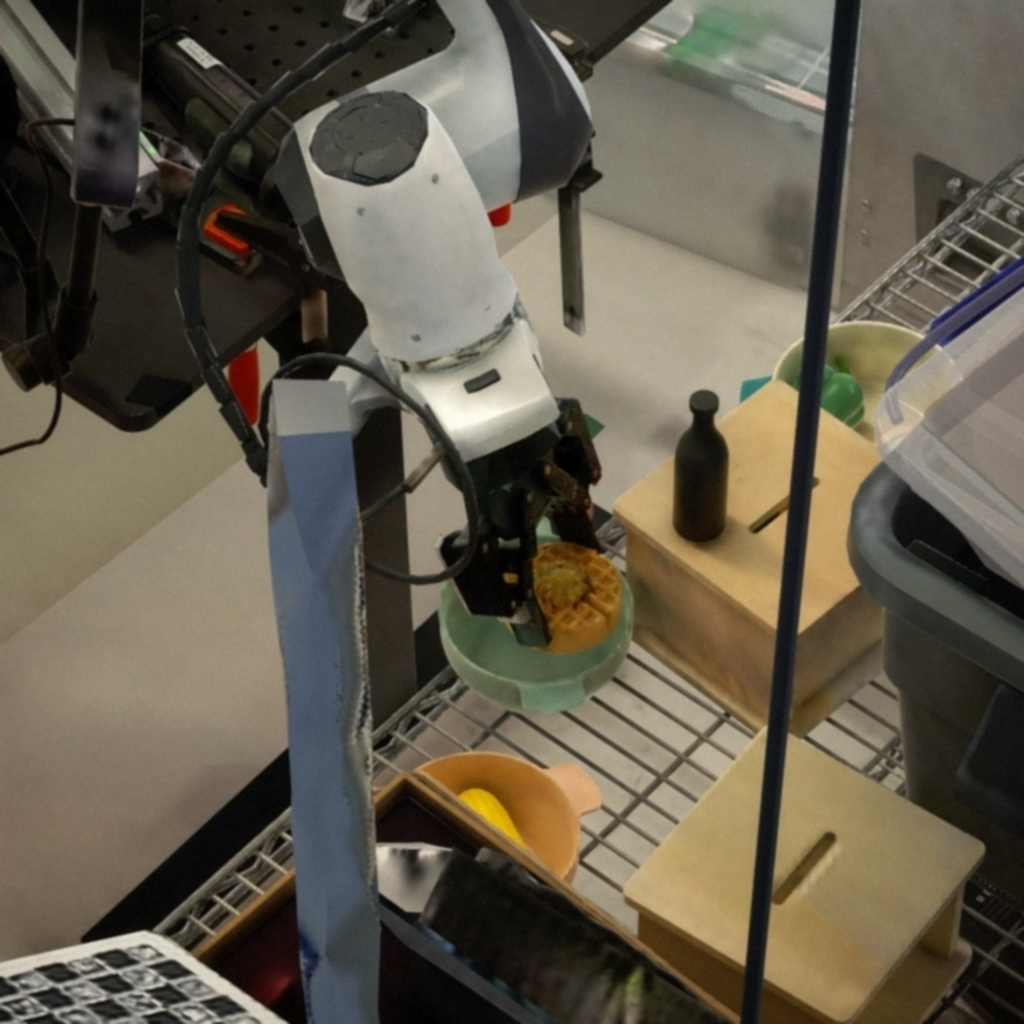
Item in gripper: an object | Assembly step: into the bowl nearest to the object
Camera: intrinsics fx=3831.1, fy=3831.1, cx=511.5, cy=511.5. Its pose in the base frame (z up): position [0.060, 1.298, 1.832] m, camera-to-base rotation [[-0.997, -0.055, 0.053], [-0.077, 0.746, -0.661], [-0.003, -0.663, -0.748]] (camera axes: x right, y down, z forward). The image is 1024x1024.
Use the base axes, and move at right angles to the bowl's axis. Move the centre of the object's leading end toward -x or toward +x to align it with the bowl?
+x
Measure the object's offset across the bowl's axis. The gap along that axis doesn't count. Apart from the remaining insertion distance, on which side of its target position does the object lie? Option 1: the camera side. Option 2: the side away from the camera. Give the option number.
1
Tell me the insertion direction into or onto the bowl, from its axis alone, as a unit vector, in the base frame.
[0.00, 0.00, -1.00]
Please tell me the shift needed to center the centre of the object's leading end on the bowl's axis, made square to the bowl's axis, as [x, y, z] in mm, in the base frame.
[15.8, -0.9, 0.0]
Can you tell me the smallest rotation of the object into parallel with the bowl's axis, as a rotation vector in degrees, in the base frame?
[0, 1, 0]
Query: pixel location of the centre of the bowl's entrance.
[535, 608]
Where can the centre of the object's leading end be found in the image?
[561, 609]
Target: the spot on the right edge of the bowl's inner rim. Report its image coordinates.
[630, 609]
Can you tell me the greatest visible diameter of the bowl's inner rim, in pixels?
187
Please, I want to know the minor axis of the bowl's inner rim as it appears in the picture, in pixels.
143
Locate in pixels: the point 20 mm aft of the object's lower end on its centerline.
[562, 587]
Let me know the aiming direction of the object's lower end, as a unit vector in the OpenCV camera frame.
[-0.01, 0.66, 0.75]
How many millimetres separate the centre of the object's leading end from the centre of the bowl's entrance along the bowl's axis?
1.9 mm
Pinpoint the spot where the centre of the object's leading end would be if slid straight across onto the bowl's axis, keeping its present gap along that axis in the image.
[535, 606]
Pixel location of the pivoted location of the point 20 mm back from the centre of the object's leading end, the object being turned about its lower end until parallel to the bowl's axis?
[561, 587]
